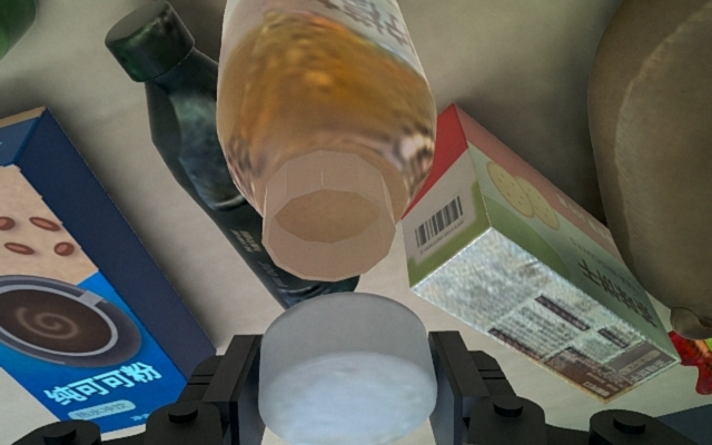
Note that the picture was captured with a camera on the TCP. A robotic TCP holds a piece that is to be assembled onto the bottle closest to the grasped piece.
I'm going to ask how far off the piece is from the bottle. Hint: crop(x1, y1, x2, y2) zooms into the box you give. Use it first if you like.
crop(160, 45, 560, 445)
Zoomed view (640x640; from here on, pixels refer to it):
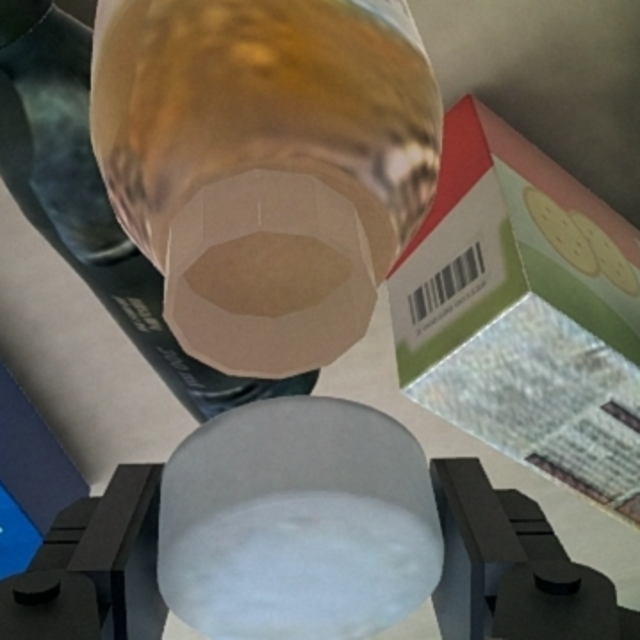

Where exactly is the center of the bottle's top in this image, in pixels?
x=270, y=307

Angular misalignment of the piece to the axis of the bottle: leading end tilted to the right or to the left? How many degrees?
1° left

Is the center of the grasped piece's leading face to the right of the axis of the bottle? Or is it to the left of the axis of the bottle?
Right

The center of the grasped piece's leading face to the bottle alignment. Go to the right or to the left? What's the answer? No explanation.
Left

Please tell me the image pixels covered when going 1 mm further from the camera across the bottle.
4.7

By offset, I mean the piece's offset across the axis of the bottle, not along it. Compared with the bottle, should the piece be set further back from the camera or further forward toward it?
Further forward

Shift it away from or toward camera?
Toward

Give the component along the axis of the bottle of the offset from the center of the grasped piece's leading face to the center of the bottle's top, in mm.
24

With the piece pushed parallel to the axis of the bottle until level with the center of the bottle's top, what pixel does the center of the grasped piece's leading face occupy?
x=287, y=362

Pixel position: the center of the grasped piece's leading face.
x=294, y=482

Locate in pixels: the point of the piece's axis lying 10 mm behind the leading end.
x=299, y=540

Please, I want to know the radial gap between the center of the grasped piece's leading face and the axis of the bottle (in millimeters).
13
